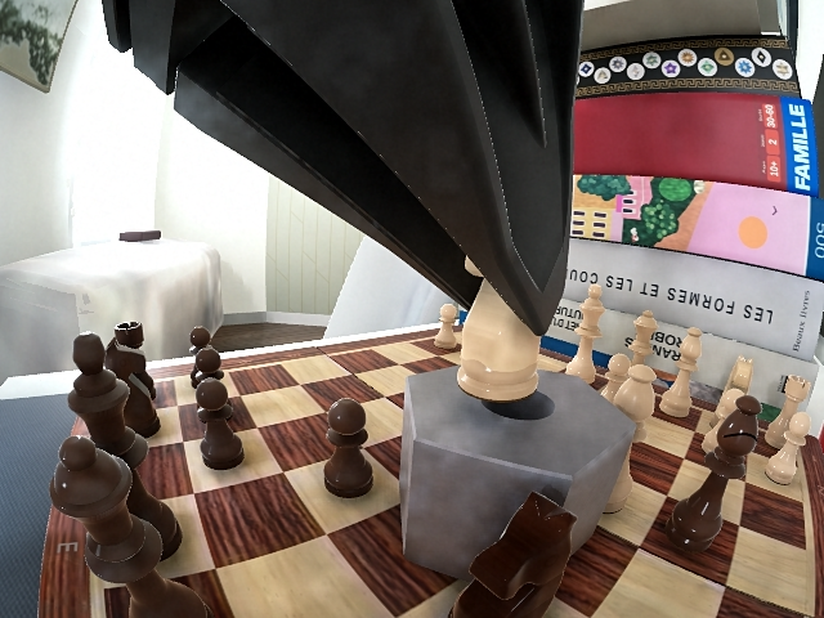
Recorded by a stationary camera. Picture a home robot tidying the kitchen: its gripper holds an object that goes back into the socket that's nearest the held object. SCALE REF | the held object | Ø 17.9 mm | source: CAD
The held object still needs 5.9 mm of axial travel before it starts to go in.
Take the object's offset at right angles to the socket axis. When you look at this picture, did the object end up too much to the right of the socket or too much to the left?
left
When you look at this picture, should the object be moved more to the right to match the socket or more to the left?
right
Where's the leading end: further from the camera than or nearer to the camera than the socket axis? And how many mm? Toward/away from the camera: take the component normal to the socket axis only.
nearer, 4.9 mm
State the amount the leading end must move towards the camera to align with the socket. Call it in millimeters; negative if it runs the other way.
-4.9
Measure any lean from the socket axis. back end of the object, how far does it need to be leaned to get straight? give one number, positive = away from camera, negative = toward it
+3°
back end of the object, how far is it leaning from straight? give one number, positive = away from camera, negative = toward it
-3°
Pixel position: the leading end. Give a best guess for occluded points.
[497, 383]
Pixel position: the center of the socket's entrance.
[517, 401]
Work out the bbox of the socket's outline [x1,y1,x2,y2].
[479, 385, 555, 420]
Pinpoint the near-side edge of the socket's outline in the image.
[515, 419]
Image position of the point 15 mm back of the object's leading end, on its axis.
[502, 318]
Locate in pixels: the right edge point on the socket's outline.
[555, 406]
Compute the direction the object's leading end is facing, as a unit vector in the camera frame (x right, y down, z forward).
[0.01, 0.97, 0.25]
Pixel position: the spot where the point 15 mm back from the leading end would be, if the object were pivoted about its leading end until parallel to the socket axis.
[506, 317]
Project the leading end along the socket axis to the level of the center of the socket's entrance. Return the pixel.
[493, 406]
